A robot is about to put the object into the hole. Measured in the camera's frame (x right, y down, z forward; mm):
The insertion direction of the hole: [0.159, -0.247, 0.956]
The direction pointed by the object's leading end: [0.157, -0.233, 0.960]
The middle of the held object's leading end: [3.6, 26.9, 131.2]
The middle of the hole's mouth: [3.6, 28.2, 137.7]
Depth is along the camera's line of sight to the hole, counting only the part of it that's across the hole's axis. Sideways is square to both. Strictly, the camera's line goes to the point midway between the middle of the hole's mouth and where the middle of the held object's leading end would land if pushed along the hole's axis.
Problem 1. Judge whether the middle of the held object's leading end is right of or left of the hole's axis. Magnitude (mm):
right, 0.2 mm
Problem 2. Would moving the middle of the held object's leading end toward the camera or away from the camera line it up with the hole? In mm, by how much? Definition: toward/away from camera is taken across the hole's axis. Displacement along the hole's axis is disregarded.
away, 3.0 mm
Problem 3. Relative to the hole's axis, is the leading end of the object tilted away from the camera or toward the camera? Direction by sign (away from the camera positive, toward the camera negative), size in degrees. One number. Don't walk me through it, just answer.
1
